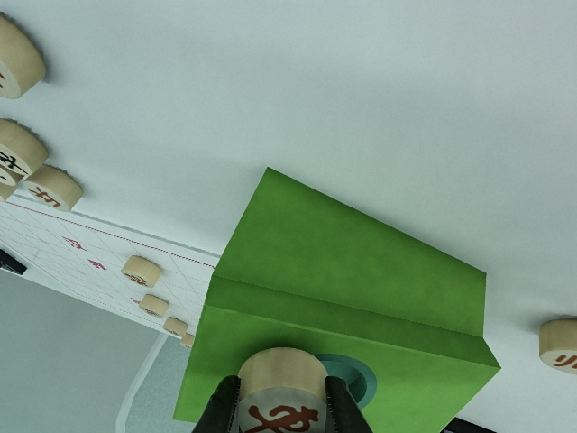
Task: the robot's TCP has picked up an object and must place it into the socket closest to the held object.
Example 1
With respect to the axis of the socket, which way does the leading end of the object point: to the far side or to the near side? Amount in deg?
Far side, 5°
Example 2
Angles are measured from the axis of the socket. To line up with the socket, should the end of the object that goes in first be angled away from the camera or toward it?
toward
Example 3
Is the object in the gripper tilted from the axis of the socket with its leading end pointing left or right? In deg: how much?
Right, 1°
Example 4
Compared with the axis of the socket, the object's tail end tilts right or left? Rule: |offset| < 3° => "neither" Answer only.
neither
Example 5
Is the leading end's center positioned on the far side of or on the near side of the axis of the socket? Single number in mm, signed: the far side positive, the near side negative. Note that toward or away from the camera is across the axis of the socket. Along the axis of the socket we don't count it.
-13.0
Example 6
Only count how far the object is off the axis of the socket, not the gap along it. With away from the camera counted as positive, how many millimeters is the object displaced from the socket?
-13.0 mm
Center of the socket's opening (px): x=321, y=390
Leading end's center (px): x=283, y=378
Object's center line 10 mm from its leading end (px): x=282, y=412
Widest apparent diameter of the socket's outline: 90 px
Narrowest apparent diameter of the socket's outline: 55 px
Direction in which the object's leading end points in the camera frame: [0.01, -0.44, 0.90]
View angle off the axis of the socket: 57°
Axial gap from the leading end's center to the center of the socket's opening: 4.4 mm
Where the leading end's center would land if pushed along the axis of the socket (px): x=283, y=364
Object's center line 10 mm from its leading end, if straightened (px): x=283, y=414
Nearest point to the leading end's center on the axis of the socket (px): x=323, y=404
